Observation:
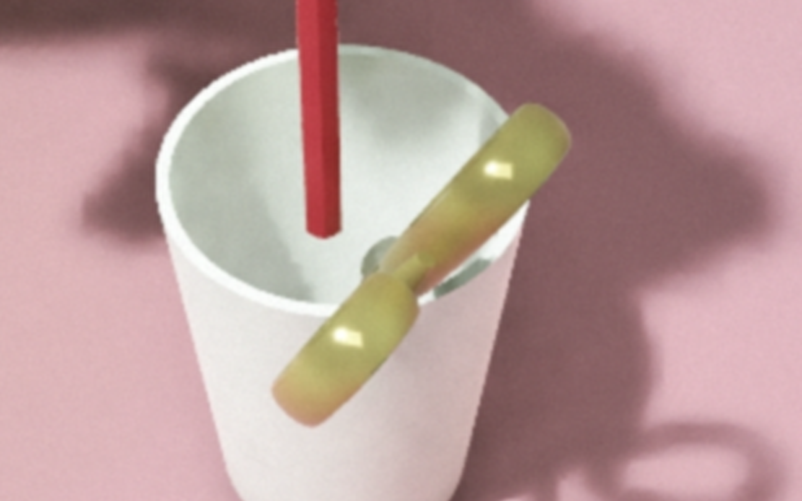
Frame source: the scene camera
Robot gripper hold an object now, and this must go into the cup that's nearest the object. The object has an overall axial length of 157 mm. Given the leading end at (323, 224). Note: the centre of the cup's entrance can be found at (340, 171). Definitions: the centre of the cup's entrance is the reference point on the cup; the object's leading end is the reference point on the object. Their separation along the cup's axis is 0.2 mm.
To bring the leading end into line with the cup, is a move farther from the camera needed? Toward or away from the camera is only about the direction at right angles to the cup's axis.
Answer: Yes
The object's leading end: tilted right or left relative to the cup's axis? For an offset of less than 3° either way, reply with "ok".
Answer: ok
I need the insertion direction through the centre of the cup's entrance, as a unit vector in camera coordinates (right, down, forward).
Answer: [0.10, 0.71, 0.69]
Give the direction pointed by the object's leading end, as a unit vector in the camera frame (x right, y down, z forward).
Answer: [0.10, 0.73, 0.68]
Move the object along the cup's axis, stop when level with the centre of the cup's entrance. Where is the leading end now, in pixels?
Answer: (323, 225)
